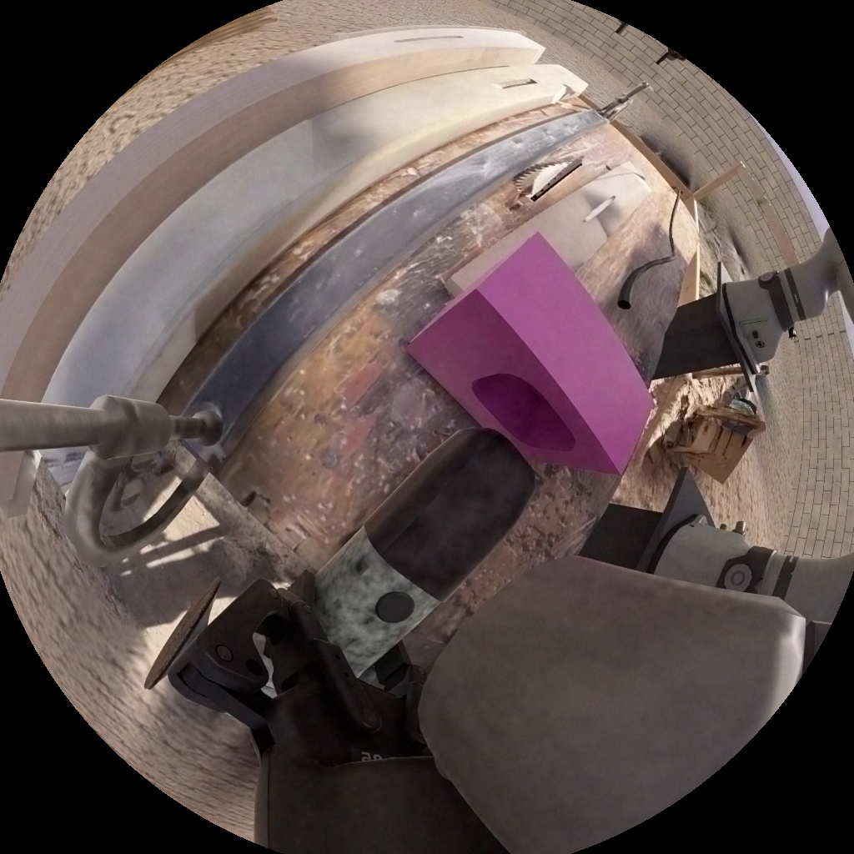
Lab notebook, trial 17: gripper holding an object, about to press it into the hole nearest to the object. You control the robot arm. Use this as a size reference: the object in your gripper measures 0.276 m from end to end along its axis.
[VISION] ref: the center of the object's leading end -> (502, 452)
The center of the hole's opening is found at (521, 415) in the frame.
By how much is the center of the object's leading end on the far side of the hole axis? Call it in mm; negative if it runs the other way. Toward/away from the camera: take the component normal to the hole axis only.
14
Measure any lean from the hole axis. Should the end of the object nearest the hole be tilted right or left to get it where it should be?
left
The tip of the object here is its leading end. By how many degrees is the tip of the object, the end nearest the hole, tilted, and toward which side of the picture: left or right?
4° to the right
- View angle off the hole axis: 66 deg
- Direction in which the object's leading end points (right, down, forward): [0.68, -0.71, 0.20]
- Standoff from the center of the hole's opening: 20 mm
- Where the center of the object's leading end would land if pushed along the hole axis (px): (521, 426)
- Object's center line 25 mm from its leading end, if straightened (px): (477, 485)
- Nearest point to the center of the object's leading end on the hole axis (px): (501, 442)
